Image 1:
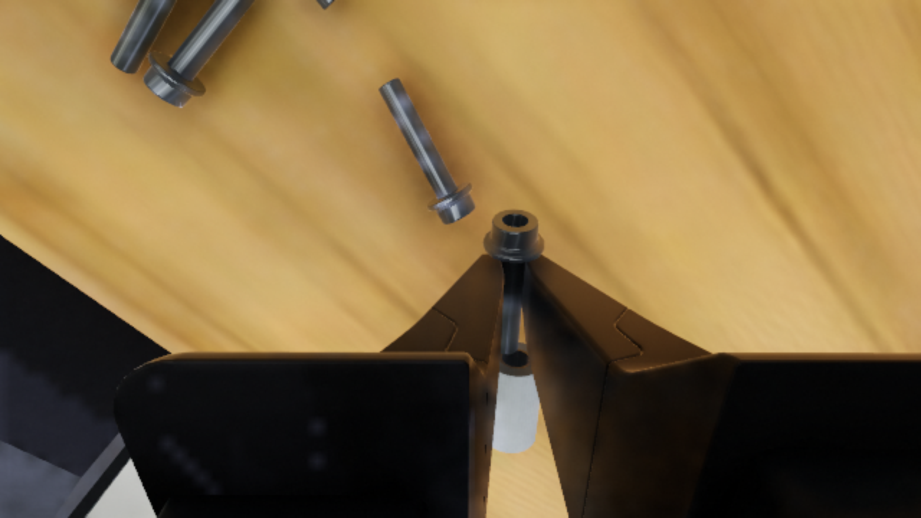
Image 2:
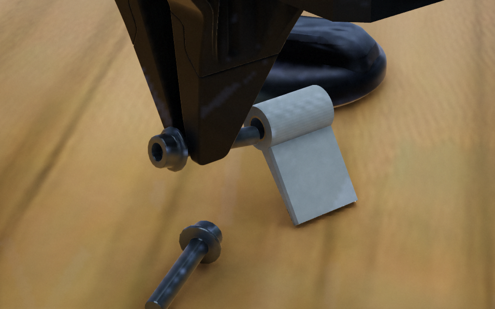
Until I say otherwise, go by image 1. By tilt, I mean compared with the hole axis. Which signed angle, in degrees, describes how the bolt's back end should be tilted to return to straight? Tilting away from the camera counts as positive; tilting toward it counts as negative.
+10°
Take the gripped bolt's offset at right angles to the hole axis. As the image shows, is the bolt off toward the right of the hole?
No
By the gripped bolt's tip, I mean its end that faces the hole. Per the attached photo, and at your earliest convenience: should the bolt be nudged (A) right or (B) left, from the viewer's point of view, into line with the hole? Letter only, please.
A
